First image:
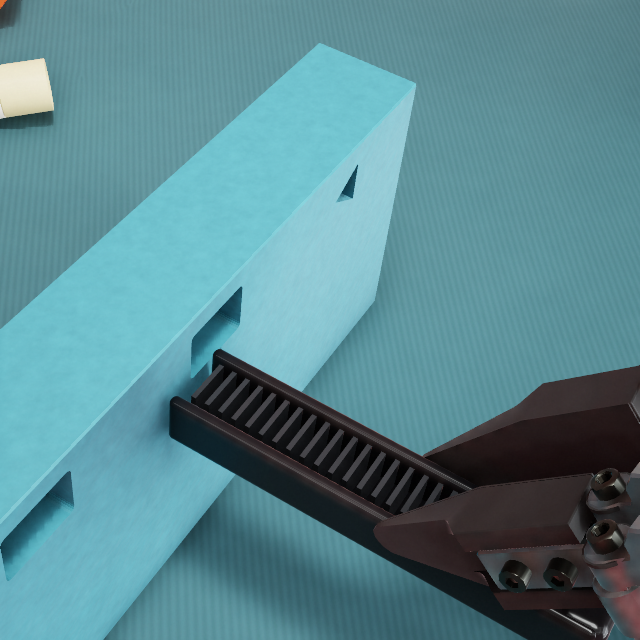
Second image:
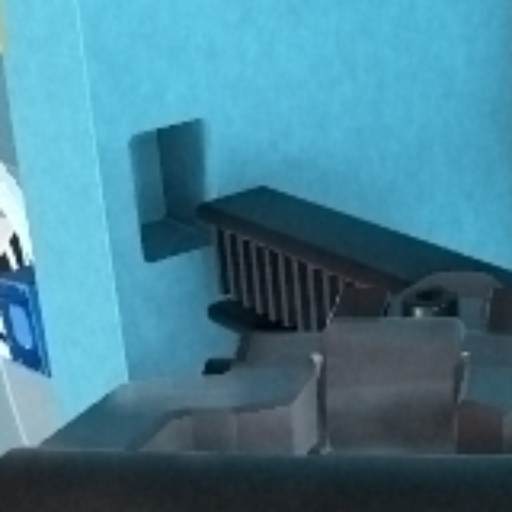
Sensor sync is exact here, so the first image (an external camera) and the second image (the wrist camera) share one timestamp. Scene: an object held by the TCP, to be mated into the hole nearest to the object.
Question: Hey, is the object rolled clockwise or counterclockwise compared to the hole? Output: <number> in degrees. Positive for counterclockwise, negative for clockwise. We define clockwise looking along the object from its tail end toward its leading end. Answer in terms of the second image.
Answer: -0.1
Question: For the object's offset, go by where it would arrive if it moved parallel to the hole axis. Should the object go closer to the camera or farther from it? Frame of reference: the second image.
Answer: Closer
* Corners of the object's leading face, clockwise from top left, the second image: (191, 202), (264, 182), (274, 298), (204, 321)
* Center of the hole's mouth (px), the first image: (216, 332)
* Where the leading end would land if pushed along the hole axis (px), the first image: (186, 387)
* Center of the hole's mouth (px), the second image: (176, 190)
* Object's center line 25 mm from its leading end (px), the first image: (283, 441)
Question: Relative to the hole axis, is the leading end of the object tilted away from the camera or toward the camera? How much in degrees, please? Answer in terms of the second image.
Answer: 0.6 degrees toward
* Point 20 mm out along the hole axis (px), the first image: (289, 369)
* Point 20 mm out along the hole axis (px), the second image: (246, 216)
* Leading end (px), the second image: (234, 251)
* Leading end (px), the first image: (192, 391)
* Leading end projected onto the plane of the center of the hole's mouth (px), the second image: (228, 249)
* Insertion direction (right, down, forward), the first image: [-0.86, -0.43, 0.28]
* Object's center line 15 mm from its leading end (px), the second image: (288, 274)
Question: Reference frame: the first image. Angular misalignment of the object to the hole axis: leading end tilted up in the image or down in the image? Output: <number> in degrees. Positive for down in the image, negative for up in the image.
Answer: -0.5
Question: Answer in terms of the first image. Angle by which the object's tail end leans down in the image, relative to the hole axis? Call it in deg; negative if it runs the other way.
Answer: 0.5
